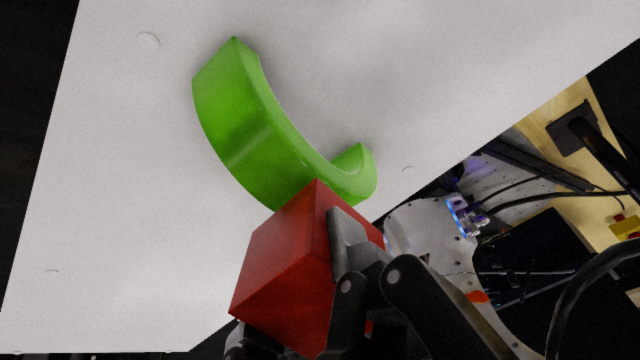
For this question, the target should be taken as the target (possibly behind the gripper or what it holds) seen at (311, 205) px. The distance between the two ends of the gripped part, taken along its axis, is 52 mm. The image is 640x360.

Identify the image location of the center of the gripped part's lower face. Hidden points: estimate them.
(317, 232)
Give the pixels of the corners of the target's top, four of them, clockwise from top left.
(272, 213), (324, 179), (350, 196), (300, 226)
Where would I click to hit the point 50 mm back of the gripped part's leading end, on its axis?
(314, 312)
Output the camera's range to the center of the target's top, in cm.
19.3 cm
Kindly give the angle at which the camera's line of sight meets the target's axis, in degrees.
57°
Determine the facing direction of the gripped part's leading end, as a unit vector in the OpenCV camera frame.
[0.02, -0.53, 0.85]
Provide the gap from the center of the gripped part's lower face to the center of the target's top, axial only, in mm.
20 mm
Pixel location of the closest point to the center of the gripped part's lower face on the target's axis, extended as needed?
(316, 234)
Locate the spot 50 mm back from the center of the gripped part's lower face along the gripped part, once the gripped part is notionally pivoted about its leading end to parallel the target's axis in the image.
(334, 328)
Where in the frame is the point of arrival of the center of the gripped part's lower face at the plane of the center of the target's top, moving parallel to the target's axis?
(311, 203)
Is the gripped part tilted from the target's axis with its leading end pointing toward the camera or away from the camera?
away
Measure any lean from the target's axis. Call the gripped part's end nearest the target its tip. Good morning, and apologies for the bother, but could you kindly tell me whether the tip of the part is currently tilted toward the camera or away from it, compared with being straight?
Away
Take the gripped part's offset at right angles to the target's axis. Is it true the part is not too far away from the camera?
Yes
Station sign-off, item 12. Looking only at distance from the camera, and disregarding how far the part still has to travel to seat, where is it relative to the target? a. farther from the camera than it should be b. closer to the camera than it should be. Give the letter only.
b
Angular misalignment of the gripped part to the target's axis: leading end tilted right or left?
right
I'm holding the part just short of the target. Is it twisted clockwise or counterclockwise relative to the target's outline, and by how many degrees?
Counterclockwise, 4 degrees.
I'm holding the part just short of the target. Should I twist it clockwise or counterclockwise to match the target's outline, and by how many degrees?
Clockwise, 4 degrees.
